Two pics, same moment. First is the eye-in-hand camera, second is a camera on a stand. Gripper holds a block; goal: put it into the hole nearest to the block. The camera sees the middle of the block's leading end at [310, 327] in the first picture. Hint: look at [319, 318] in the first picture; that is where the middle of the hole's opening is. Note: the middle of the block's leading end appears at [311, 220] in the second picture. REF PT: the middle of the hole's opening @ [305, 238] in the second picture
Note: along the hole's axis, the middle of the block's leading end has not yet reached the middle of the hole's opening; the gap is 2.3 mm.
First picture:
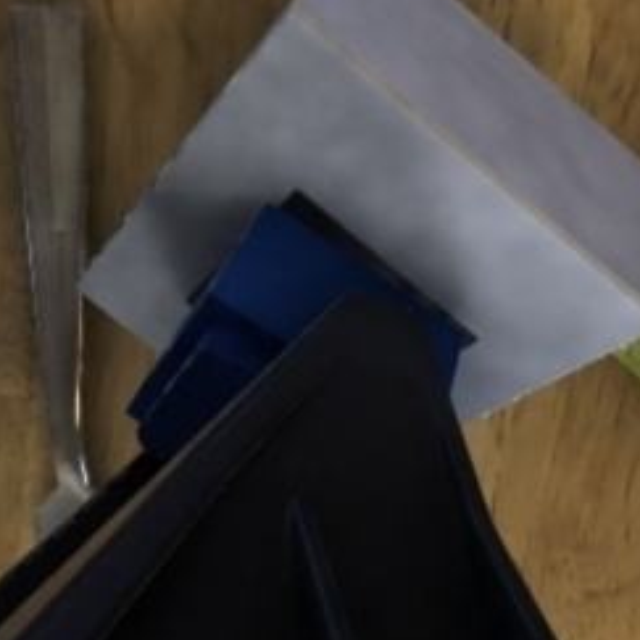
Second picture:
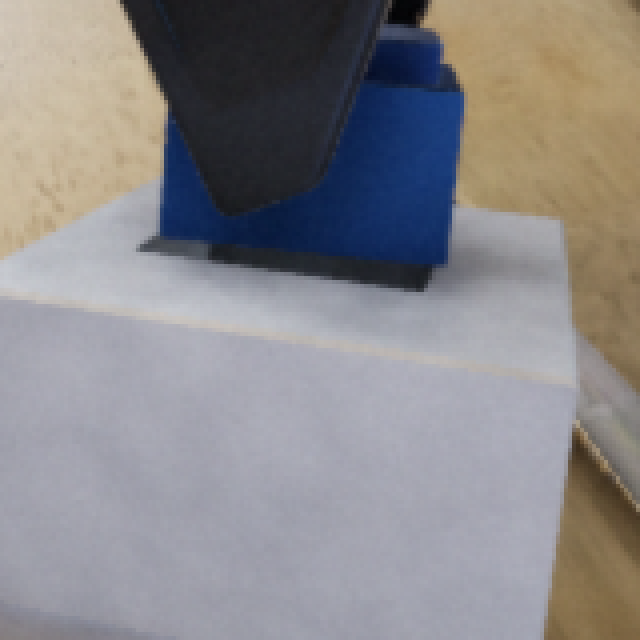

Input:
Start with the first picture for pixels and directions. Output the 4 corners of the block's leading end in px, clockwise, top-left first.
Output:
[267, 200], [466, 333], [346, 433], [181, 323]
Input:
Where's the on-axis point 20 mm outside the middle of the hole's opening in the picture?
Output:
[272, 420]
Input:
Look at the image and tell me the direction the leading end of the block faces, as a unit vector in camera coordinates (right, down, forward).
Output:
[0.37, -0.56, 0.74]
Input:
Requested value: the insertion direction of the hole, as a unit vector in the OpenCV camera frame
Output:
[0.38, -0.56, 0.74]
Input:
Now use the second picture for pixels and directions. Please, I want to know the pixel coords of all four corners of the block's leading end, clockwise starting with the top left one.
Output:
[204, 182], [436, 205], [446, 268], [157, 238]
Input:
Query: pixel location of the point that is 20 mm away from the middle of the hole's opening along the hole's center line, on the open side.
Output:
[320, 77]
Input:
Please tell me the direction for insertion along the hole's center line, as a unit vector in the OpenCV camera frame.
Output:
[-0.09, 0.98, 0.18]
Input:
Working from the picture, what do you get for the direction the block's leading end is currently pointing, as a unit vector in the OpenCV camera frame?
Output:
[-0.08, 0.98, 0.18]
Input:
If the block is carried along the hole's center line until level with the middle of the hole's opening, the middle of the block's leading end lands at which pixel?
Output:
[309, 238]
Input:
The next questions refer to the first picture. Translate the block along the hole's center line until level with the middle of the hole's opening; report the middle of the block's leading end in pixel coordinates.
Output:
[315, 317]
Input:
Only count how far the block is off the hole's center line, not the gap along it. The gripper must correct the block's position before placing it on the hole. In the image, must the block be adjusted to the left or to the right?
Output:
To the right
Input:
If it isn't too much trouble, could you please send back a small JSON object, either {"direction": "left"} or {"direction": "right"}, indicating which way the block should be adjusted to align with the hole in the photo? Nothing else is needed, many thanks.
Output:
{"direction": "right"}
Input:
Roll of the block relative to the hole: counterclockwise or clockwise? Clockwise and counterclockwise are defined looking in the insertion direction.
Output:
counterclockwise
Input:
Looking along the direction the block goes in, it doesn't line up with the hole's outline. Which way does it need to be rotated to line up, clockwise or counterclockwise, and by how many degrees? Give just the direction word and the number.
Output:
clockwise 7
